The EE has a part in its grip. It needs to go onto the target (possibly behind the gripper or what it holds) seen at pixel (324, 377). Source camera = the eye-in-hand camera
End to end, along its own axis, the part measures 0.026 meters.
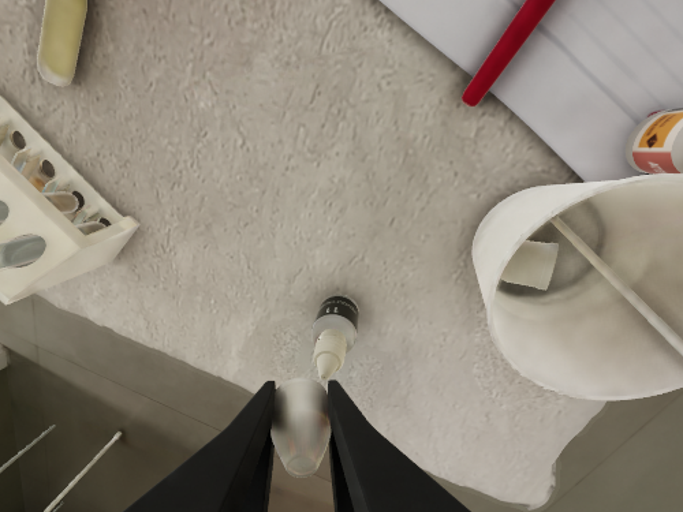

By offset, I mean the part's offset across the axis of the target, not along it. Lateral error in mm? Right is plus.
-5.9 mm

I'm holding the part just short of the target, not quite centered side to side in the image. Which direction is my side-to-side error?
Leftward.

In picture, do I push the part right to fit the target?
Yes

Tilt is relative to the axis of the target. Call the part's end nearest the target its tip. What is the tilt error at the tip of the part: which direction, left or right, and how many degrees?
Left, 15°

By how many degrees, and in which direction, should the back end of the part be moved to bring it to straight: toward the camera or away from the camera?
4°, away from the camera
